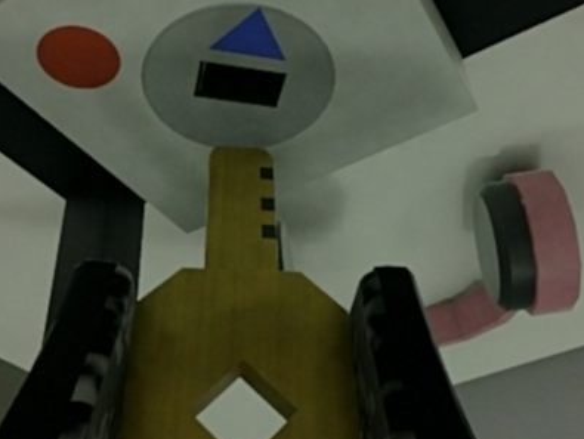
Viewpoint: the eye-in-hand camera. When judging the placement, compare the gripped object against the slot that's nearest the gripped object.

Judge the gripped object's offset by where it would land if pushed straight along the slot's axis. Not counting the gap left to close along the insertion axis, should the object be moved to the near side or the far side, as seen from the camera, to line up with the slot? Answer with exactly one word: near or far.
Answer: near

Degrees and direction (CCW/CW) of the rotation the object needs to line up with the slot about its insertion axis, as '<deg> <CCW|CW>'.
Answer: 6 CW

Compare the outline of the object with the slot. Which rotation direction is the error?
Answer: Counterclockwise
